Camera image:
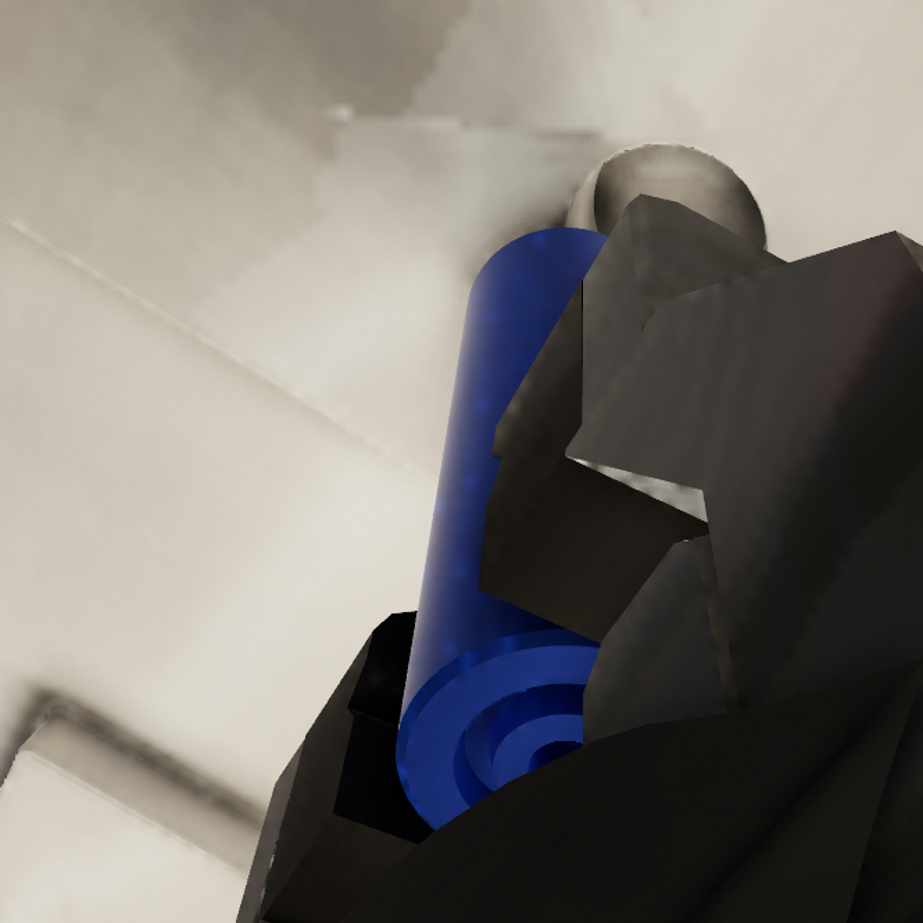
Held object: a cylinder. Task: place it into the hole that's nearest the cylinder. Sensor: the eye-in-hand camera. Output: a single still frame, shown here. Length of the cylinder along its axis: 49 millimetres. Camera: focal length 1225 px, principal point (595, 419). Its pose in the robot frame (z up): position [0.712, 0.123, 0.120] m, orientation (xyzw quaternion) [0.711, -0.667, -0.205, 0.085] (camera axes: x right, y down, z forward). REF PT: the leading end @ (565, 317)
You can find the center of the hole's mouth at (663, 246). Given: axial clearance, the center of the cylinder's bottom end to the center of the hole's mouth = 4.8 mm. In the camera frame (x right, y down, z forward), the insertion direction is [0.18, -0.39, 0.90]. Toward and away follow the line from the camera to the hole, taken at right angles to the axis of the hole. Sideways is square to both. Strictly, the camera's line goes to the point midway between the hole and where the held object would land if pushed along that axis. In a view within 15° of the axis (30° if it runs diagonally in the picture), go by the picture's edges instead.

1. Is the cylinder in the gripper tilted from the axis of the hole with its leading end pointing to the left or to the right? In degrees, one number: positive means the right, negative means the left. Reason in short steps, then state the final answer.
Leading end at (565, 317)
30 mm back along its center line: (565, 530)
If it were straight, that would be at (465, 477)
The difference has a component of 113.4 px to the right
At about 16.55 px/mm, that's 113.4 / 16.55 = 6.9 mm
Its tail end leans asin(6.9 / 30) = 13° that way, so its leading end points to the left
Answer: -13
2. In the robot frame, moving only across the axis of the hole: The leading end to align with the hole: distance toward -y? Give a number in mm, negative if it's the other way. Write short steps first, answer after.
Move to the right ≈ 4.3 mm, along [-0.44, -0.90, 0.00]
Move further from the camera ≈ -7.9 mm, along [-0.90, 0.44, 0.00]
y: 4.3 × -0.9 + -7.9 × 0.44 = -7.3 mm
Answer: 7.3
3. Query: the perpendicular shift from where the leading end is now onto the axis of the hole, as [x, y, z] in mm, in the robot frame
[5.2, -7.3, 0.0]
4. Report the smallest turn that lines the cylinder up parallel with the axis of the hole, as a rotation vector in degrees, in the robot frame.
[-12, 6, 0]
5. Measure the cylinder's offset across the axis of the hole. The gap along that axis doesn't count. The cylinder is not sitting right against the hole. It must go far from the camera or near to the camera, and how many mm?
Near to the camera, by 7.9 mm.
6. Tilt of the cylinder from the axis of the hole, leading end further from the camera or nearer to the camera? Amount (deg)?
1° nearer
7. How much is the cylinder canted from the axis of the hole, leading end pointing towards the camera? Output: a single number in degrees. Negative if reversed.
1
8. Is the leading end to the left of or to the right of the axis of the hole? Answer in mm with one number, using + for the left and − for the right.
4.3
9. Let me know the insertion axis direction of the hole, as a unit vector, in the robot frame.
[0.00, 0.00, -1.00]
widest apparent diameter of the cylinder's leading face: 196 px
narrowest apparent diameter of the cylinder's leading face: 176 px
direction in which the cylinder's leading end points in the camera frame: [-0.02, -0.50, 0.86]
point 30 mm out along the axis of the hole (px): (601, 378)
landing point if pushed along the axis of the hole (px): (576, 299)
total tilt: 13°
